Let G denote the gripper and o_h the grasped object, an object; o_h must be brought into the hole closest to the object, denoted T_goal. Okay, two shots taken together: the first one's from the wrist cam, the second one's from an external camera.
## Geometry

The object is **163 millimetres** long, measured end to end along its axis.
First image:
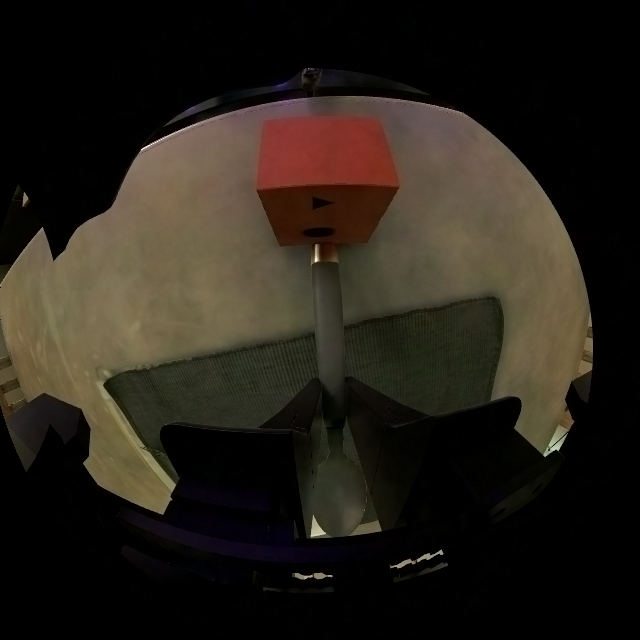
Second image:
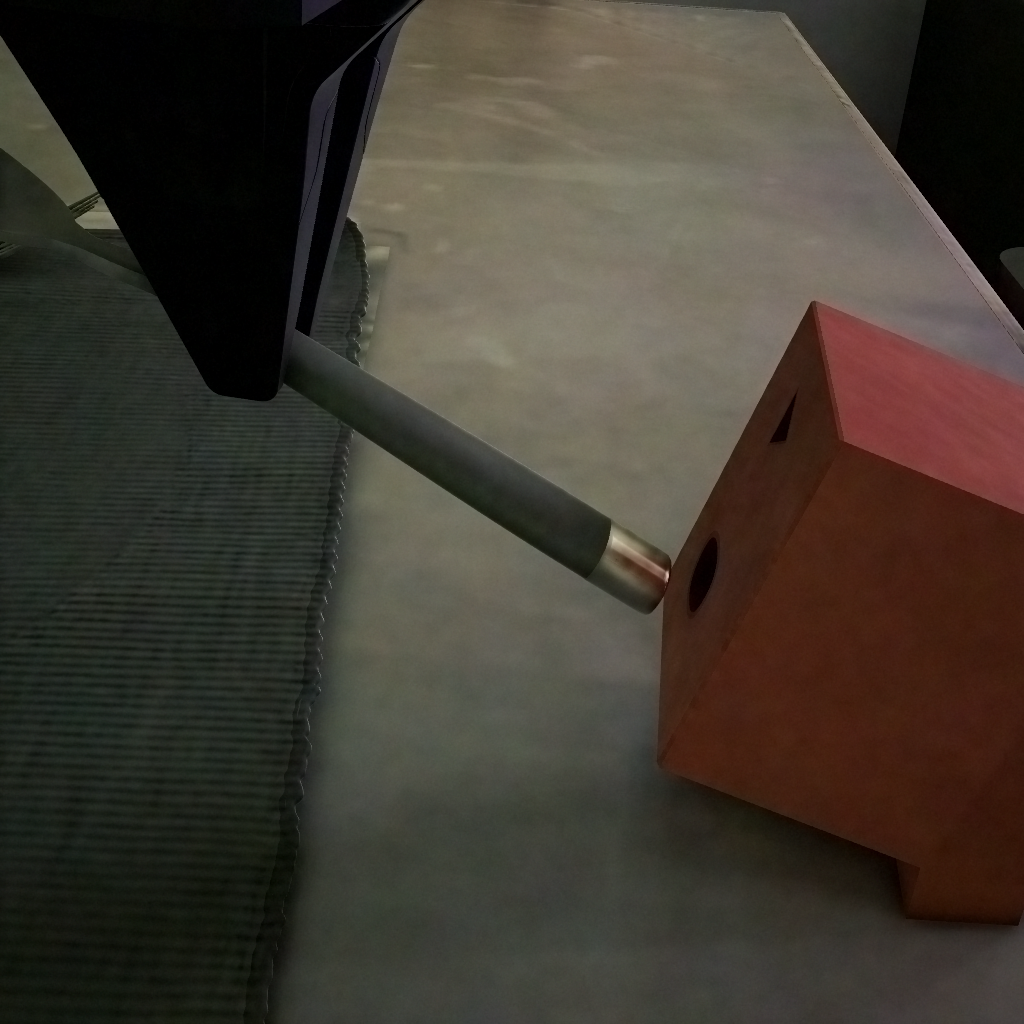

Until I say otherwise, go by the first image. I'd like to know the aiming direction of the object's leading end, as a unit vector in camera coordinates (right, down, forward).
[-0.05, -0.98, 0.20]
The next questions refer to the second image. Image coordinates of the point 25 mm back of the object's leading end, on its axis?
x=531, y=514
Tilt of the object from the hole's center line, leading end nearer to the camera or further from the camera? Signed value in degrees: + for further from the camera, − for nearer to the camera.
+3.8
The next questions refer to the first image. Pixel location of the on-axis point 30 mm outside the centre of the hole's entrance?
x=322, y=285
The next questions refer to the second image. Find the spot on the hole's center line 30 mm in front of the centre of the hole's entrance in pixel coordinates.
x=539, y=509
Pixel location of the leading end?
x=658, y=586
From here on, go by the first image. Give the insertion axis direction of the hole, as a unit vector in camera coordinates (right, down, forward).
[-0.06, -1.00, 0.05]
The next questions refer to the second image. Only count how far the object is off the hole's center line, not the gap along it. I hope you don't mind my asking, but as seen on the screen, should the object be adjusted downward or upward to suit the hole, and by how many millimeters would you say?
Upward, 5 mm
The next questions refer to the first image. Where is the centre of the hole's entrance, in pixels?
x=318, y=232
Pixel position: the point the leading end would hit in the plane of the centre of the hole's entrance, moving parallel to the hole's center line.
x=322, y=235
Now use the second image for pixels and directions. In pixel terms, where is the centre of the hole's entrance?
x=703, y=574
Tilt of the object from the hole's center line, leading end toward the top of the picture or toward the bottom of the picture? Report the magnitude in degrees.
7.7° down
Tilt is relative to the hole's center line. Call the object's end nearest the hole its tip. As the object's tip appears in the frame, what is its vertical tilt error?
Tip tilted down
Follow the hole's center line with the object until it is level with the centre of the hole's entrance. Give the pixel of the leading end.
x=693, y=599
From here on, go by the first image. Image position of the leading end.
x=323, y=245
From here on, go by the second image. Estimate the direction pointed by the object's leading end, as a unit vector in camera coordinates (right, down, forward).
[0.86, 0.49, 0.14]
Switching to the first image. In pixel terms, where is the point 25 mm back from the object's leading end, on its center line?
x=326, y=287
